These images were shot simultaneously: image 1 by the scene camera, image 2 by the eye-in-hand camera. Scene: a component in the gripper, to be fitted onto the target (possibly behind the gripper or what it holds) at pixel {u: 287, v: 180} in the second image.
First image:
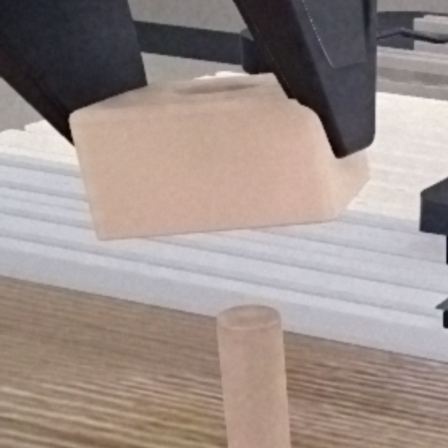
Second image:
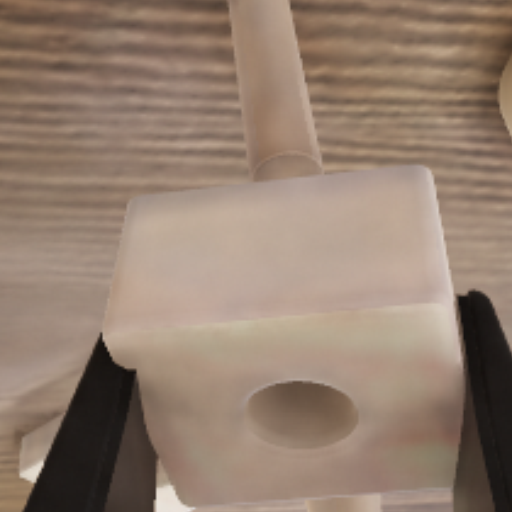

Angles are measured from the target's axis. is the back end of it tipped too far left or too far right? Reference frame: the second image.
left

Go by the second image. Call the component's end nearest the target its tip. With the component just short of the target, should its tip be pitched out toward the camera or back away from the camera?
Out toward the camera

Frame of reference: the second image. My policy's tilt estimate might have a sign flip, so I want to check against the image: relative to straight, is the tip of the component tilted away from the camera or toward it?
The tip is tilted away from the camera.

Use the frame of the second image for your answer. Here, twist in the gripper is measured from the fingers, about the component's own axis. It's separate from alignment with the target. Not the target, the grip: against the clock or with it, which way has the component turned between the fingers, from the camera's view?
against

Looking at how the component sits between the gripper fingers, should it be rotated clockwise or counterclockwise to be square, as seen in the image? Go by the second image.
Clockwise

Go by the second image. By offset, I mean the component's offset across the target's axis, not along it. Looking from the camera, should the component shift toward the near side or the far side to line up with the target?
Far side

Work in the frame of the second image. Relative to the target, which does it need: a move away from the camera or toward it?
away
